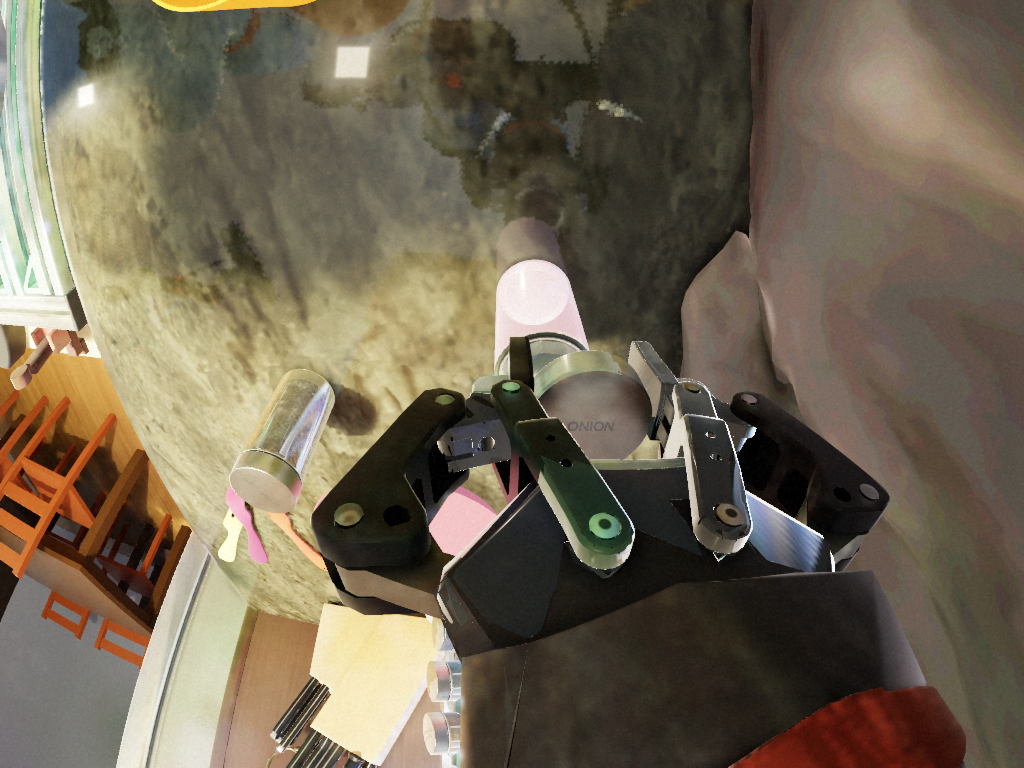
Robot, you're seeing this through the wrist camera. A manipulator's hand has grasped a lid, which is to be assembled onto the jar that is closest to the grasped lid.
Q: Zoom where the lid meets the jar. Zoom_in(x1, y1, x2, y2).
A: zoom_in(420, 250, 690, 520)
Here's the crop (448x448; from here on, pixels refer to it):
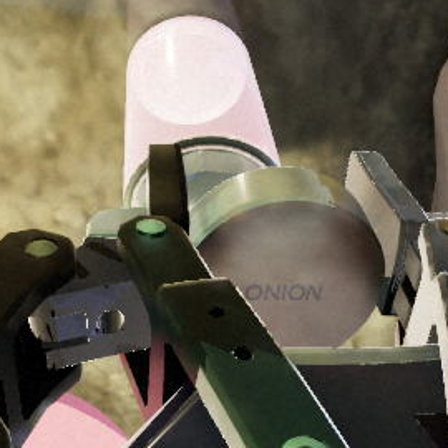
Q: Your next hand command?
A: Tilt the lid's tail end 2.0° to the left and 6.4° away from the viewer, pivoting on its leading end. Shift the lid 13.4 mm to the left and 10.0 mm away from the viewer. Then slide it straight on.
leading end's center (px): [272, 255]
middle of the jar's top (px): [209, 232]
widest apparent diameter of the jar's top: 149 px
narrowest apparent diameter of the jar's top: 114 px
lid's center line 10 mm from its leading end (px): [280, 283]
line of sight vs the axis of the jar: 39.8°
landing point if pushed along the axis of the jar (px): [258, 191]
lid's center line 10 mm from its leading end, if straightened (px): [279, 287]
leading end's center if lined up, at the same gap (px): [217, 298]
